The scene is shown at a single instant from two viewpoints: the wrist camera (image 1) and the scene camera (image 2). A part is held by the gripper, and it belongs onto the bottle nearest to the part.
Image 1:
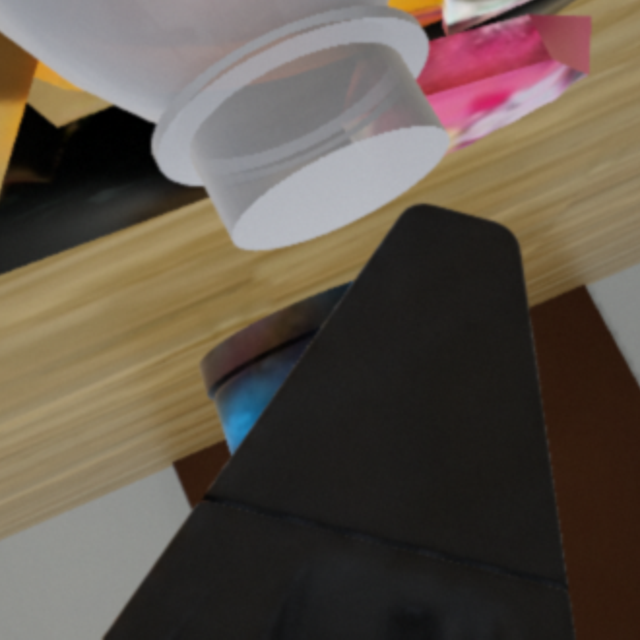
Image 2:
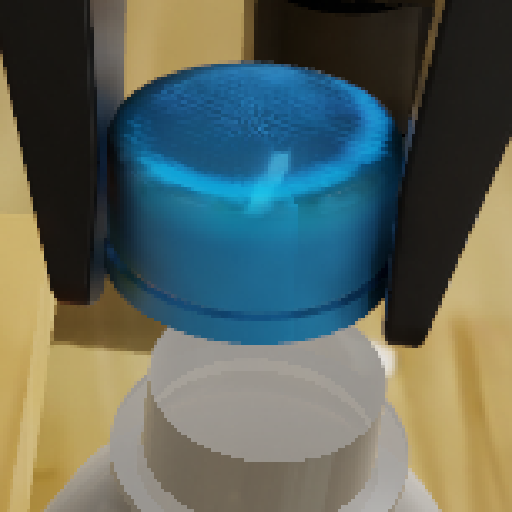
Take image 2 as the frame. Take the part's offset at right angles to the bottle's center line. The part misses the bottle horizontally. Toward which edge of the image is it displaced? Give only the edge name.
left
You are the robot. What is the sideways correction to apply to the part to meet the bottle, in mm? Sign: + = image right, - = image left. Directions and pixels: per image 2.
+2.6 mm
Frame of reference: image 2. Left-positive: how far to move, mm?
-2.6 mm
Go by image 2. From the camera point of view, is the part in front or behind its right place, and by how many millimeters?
Behind, 5.5 mm
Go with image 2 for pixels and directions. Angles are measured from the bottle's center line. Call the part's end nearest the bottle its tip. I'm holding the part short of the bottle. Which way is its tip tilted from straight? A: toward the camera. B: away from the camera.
A
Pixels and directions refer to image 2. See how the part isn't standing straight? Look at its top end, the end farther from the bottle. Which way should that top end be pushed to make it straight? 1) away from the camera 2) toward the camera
2
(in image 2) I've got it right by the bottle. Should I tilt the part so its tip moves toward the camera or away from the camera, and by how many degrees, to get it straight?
Tip away from the camera, 5.2°
